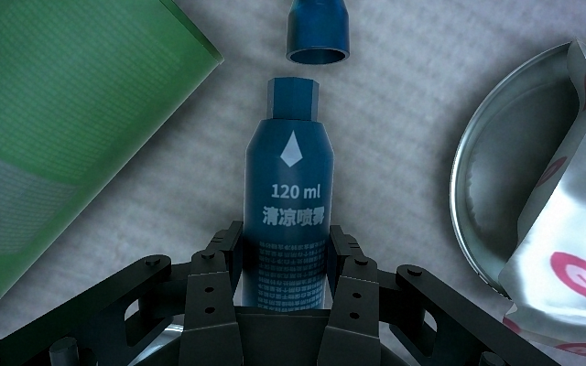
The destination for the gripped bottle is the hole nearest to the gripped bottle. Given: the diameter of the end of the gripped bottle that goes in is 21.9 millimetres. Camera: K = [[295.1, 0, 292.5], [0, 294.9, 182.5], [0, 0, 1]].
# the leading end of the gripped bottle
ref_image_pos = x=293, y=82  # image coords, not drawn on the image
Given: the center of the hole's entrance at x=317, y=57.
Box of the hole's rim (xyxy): [290, 48, 345, 64]
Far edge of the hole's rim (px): x=316, y=64
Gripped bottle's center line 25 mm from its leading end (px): x=290, y=137
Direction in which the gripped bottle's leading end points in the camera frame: [0.05, -0.99, -0.14]
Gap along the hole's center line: 11.0 mm
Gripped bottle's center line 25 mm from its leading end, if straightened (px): x=293, y=137
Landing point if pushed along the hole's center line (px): x=293, y=57
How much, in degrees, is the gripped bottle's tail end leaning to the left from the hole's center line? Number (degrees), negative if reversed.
3
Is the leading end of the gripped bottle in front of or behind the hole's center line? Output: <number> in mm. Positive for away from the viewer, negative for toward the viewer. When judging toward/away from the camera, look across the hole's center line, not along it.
-0.5
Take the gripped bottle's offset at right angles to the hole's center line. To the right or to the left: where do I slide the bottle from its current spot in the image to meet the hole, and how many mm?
To the right, 10.9 mm
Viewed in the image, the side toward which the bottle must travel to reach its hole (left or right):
Right
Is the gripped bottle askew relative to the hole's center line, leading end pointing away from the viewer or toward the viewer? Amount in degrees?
0°
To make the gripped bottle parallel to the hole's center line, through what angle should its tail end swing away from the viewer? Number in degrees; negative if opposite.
0
